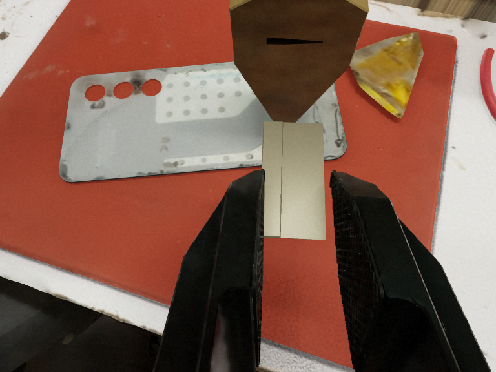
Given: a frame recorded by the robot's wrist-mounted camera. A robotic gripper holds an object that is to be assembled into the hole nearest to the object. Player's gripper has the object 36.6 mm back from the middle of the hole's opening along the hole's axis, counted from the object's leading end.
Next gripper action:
Shift the object 1.8 mm away from the camera. Then guide it straight in.
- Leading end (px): (292, 122)
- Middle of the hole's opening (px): (294, 41)
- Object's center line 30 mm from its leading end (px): (292, 208)
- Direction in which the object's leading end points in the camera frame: [0.06, -0.92, 0.38]
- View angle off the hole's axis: 45°
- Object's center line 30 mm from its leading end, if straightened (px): (291, 209)
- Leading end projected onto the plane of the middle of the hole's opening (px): (293, 38)
